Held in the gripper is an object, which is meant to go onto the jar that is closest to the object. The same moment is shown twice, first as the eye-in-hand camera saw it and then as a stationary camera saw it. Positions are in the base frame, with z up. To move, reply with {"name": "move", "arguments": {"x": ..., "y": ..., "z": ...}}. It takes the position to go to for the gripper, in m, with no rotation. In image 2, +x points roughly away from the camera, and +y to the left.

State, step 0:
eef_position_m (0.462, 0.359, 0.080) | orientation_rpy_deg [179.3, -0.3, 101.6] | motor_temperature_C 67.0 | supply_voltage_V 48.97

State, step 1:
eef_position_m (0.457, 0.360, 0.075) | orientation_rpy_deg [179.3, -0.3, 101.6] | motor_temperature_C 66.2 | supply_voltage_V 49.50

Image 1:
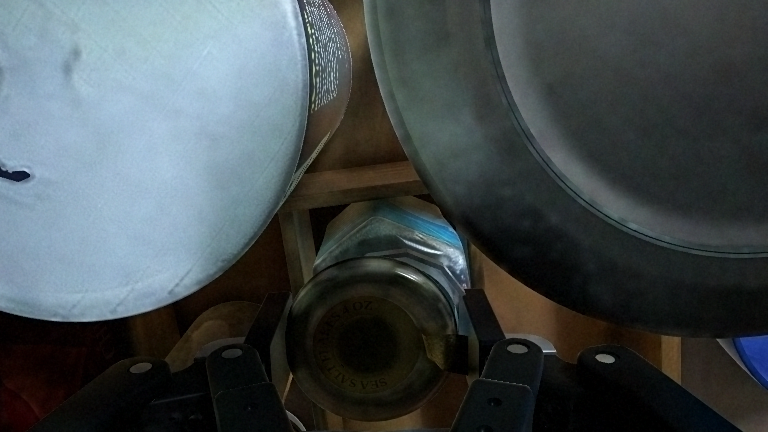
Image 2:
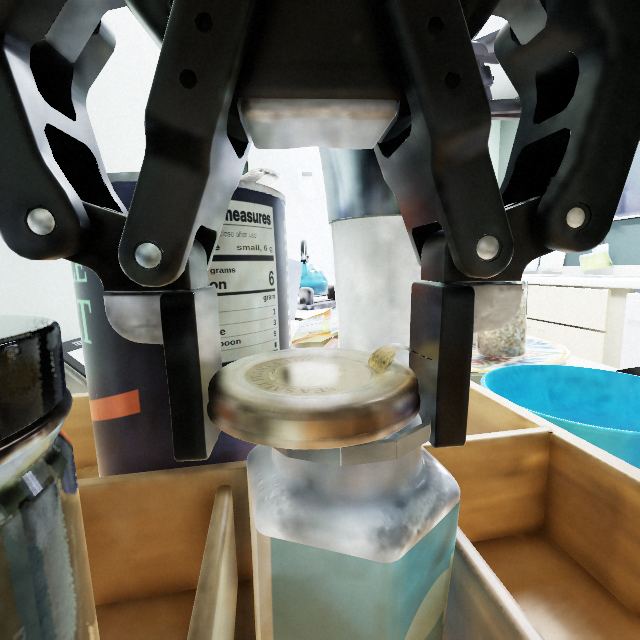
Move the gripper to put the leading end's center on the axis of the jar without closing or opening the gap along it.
{"name": "move", "arguments": {"x": 0.461, "y": 0.353, "z": 0.075}}
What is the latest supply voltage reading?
49.50 V
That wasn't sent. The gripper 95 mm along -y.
{"name": "move", "arguments": {"x": 0.457, "y": 0.265, "z": 0.075}}
